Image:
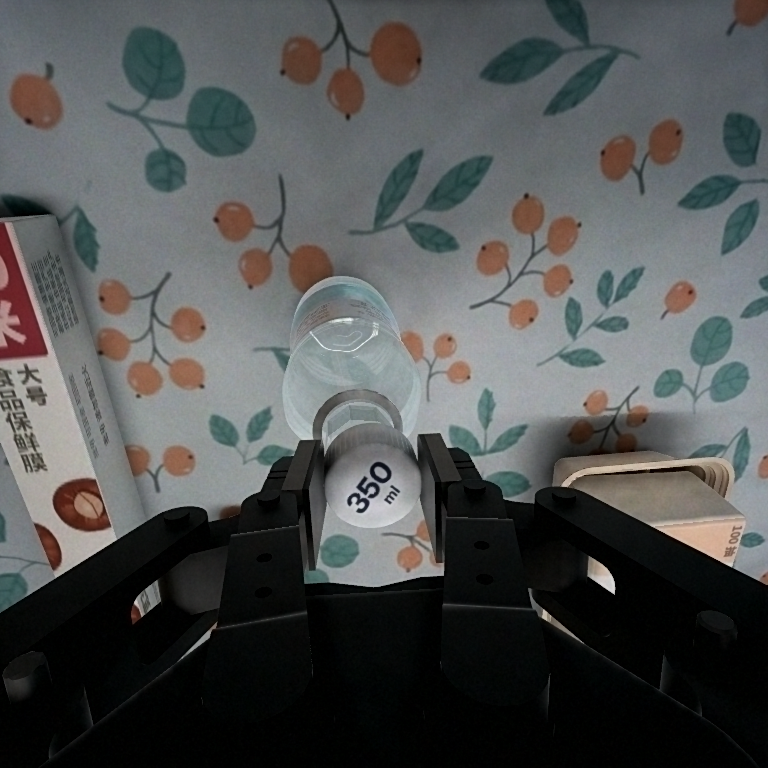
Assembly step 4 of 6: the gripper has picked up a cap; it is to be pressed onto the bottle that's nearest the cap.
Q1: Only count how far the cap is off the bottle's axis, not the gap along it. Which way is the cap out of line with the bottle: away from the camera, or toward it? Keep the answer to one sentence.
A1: It is out of line away from the camera.

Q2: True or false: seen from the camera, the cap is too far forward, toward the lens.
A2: False

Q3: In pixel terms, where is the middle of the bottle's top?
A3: [360, 451]

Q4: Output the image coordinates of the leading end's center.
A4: [369, 464]

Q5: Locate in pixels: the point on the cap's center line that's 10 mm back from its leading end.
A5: [372, 480]

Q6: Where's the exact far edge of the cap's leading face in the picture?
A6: [375, 502]

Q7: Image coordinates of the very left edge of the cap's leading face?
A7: [324, 471]

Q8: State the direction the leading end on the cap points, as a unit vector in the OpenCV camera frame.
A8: [-0.11, -0.35, 0.93]

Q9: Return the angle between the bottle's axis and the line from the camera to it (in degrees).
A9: 30 degrees

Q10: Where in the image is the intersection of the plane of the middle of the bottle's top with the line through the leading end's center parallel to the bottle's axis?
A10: [368, 454]

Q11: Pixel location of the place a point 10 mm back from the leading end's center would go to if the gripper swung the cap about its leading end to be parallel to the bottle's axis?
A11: [372, 481]

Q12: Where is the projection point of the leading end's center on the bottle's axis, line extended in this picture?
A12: [362, 461]
